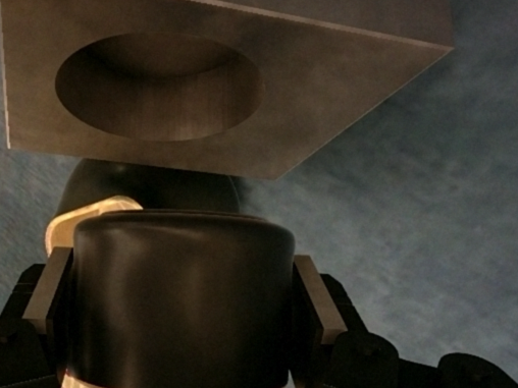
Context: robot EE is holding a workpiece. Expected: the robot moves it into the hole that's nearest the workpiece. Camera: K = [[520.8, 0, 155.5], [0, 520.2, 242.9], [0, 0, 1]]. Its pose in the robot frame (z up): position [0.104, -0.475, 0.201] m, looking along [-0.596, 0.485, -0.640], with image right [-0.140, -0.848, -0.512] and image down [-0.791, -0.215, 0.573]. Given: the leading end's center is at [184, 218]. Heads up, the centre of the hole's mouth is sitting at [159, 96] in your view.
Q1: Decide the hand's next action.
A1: Tilt the workpiece's rear end 12 deg to the near side, pivoting on its leading end. Shift the workpiece 7 mm left. Then guide it straight in.

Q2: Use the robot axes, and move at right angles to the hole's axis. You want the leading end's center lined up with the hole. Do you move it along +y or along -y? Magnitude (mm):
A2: +y, 6 mm

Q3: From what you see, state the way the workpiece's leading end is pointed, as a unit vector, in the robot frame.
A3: [0.76, 0.20, -0.62]

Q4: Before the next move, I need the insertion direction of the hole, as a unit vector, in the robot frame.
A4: [0.62, 0.30, -0.72]

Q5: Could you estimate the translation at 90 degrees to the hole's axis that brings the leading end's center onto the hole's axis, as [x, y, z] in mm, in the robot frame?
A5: [0.8, 6.5, 3.4]

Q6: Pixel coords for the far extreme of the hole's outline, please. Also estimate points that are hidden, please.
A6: [160, 141]

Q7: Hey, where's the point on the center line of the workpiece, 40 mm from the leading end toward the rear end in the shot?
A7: [177, 371]

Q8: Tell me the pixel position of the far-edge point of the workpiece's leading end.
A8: [182, 225]

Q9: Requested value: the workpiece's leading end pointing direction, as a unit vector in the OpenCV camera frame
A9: [0.04, -1.00, 0.04]

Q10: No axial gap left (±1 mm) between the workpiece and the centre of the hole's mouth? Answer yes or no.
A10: no

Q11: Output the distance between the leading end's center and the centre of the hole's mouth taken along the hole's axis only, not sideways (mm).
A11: 35 mm

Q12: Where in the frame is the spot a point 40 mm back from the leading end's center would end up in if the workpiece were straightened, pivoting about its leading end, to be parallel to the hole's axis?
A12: [181, 374]

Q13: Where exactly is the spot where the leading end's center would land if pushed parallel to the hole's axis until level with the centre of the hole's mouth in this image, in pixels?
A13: [185, 96]

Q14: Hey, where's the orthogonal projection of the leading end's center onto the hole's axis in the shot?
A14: [156, 218]
